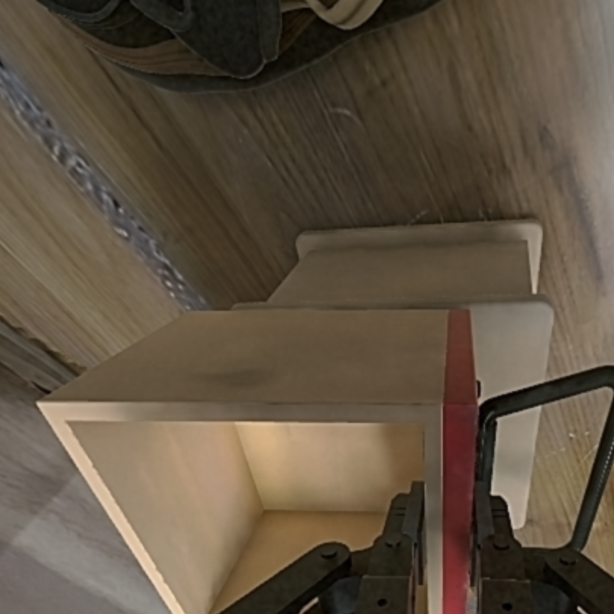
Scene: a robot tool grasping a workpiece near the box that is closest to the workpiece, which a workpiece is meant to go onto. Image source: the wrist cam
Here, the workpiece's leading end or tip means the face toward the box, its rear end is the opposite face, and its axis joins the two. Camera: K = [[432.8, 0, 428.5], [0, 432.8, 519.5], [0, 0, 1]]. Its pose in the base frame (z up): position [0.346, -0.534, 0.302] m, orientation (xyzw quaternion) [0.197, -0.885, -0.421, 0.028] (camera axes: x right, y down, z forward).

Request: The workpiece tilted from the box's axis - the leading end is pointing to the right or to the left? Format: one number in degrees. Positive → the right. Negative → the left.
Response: -0.6
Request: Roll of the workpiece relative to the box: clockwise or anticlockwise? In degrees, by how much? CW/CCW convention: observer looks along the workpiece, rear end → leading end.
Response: clockwise, 2.7°
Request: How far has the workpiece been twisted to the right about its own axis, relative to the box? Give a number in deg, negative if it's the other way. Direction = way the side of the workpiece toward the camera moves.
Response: 2.7
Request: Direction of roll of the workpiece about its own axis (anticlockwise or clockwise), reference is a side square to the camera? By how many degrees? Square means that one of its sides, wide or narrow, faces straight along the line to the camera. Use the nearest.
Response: anticlockwise, 26.7°
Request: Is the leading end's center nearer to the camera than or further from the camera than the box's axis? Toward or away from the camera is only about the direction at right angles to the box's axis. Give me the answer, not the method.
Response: nearer
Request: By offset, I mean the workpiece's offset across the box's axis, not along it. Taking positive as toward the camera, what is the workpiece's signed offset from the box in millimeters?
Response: +11 mm
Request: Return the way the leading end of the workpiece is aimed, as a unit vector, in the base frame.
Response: [0.00, 0.17, -0.99]
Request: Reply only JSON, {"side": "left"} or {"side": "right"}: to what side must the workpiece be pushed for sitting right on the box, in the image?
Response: {"side": "right"}
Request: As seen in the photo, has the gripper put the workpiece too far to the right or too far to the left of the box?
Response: It has put it too far to the left.
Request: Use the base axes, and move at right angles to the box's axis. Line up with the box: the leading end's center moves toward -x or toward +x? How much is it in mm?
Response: -x, 30 mm
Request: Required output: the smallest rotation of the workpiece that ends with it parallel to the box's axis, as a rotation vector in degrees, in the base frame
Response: [-10, 0, 0]
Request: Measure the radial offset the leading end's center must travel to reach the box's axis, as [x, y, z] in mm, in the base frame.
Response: [-30.1, 9.5, 0.0]
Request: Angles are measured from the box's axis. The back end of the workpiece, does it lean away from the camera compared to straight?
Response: No
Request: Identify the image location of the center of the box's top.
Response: (400, 441)
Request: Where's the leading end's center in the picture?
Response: (345, 429)
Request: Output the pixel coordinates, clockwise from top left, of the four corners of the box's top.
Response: (220, 311), (556, 301), (524, 530), (311, 522)
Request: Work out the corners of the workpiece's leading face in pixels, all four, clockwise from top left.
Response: (187, 310), (470, 308), (462, 517), (259, 514)
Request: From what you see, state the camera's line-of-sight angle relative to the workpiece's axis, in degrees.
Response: 31.6°
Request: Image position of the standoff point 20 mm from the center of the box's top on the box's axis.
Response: (394, 465)
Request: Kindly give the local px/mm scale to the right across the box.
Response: 1.8
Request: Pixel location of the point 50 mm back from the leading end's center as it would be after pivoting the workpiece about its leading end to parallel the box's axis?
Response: (318, 501)
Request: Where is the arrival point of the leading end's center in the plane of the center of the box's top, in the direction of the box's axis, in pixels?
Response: (354, 408)
